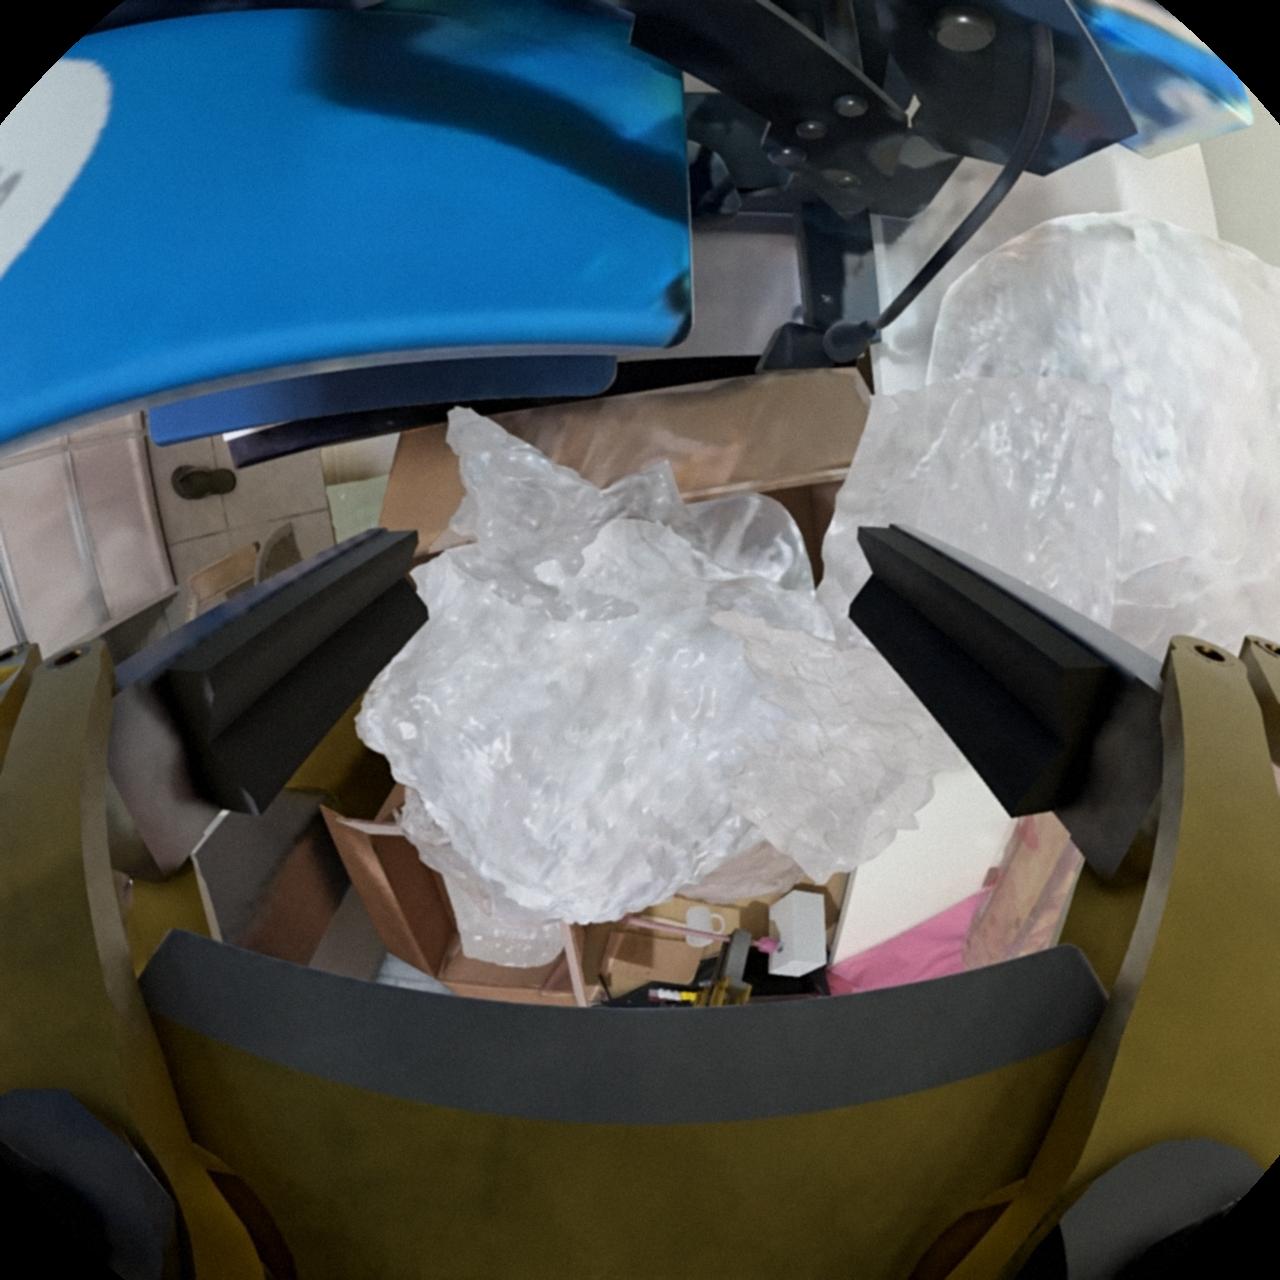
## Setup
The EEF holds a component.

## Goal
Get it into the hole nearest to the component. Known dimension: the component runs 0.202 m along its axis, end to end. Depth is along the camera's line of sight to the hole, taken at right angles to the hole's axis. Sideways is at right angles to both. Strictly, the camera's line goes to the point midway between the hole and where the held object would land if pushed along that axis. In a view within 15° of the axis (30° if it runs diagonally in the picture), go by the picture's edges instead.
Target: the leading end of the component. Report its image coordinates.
(775, 946)

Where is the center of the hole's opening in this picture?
(780, 944)

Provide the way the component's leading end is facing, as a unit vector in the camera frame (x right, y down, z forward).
[0.94, 0.31, 0.12]

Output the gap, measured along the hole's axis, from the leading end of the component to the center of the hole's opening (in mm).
6.7

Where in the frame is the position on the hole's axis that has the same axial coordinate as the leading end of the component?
(775, 944)

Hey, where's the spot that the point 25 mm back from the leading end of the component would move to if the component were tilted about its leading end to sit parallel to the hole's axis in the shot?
(757, 943)

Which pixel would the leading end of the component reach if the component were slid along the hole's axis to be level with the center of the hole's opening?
(780, 946)
